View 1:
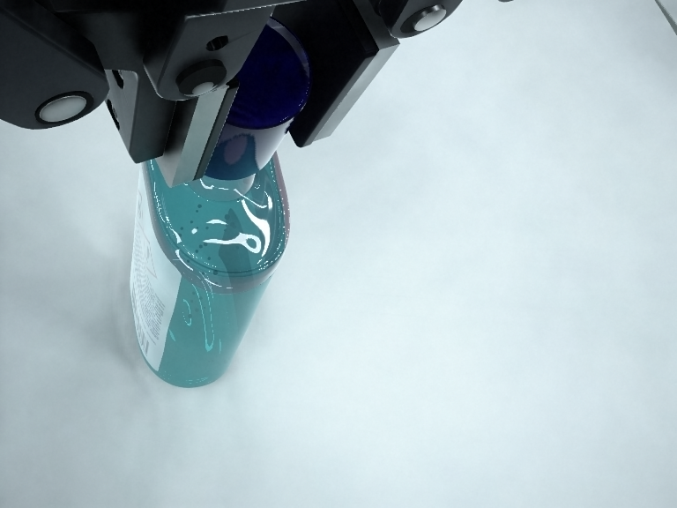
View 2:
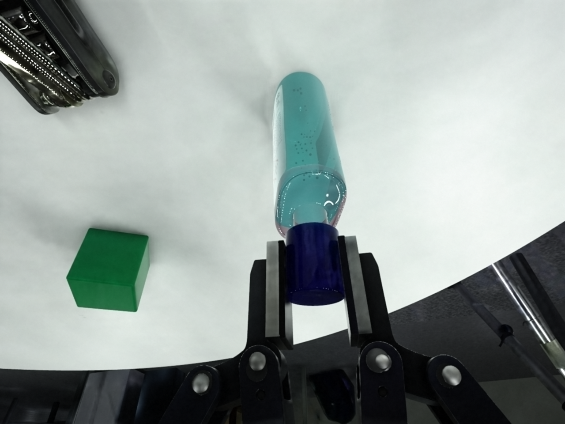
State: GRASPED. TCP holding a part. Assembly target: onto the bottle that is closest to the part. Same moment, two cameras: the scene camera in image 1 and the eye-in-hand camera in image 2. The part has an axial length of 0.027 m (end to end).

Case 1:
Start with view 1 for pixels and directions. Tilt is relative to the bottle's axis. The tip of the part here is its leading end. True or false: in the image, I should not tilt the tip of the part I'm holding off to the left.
True

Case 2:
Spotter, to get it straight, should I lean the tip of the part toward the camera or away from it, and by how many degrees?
Toward the camera, 11°

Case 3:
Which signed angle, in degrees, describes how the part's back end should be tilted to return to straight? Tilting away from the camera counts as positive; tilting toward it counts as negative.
+11°

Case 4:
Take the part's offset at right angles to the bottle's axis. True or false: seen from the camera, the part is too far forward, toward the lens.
False

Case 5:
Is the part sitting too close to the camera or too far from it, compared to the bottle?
Too far

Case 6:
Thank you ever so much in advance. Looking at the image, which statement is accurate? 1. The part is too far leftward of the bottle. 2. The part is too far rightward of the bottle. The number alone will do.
1

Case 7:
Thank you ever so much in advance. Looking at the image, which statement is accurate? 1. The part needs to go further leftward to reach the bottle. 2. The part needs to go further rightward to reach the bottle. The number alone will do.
2
